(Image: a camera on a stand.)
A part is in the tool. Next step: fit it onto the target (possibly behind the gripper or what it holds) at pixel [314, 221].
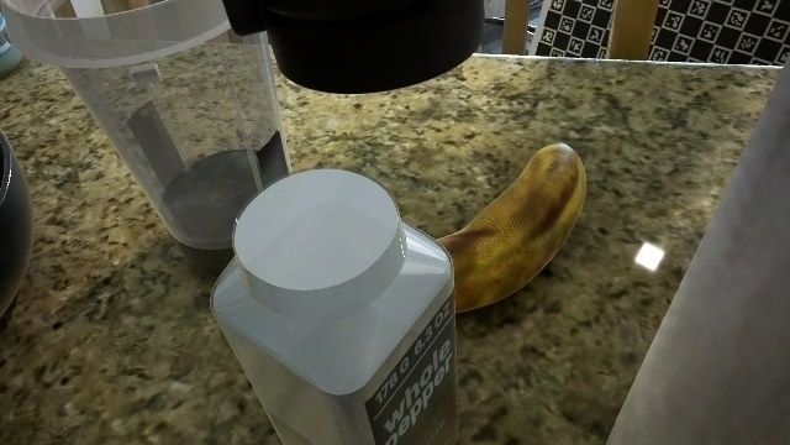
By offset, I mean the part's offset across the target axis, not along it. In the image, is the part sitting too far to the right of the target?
Yes
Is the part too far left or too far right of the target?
right
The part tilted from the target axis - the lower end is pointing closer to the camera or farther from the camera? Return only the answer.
closer
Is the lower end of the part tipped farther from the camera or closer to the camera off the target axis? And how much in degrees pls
closer, 5.9°
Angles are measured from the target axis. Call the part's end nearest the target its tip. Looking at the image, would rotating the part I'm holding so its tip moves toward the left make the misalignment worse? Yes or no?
No
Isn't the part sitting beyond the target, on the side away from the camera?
Yes
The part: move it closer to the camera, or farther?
Closer
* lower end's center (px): [379, 42]
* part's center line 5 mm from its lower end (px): [376, 20]
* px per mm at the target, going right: 4.0
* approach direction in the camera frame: [0.08, 0.68, 0.73]
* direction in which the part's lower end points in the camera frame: [0.14, 0.74, 0.65]
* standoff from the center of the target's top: 37 mm
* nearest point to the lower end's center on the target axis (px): [282, 98]
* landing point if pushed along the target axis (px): [393, 165]
